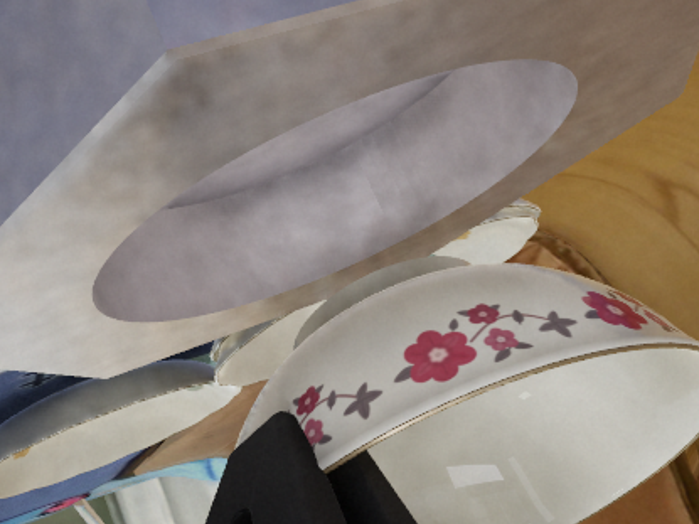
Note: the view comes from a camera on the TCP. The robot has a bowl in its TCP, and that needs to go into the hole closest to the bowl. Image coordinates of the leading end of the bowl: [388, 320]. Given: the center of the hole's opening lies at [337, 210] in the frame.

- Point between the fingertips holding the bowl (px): [287, 433]
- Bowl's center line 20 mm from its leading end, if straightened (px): [434, 419]
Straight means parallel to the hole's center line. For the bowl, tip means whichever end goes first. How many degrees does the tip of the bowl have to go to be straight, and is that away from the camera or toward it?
18°, toward the camera
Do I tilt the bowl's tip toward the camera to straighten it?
Yes.
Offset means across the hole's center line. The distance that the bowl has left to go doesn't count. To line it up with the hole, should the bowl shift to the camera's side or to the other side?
the camera's side
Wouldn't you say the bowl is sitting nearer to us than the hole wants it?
No
